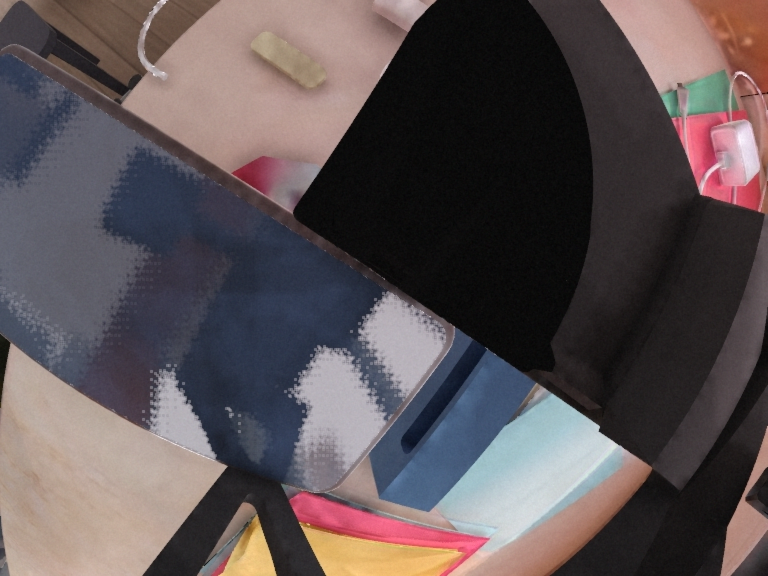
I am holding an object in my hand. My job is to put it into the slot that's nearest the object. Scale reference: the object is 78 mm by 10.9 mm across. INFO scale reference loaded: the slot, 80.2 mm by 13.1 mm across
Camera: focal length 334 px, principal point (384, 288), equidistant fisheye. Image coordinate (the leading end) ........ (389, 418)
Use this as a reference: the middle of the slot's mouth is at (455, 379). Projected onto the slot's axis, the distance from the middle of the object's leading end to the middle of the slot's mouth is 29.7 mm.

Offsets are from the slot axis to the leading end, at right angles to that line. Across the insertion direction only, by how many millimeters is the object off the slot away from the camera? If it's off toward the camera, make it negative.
-20.1 mm

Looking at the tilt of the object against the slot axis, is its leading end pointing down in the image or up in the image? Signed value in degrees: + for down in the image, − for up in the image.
-2

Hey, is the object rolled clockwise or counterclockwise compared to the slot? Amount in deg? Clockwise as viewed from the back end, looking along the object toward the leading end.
2° clockwise

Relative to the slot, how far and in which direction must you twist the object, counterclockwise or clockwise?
Twist it 2° counterclockwise.

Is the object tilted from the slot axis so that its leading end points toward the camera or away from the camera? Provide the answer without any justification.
Away

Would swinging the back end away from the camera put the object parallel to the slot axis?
Yes

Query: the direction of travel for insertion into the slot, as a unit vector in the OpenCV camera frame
[0.82, 0.51, 0.26]

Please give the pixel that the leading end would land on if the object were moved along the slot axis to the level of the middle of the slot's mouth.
(454, 445)
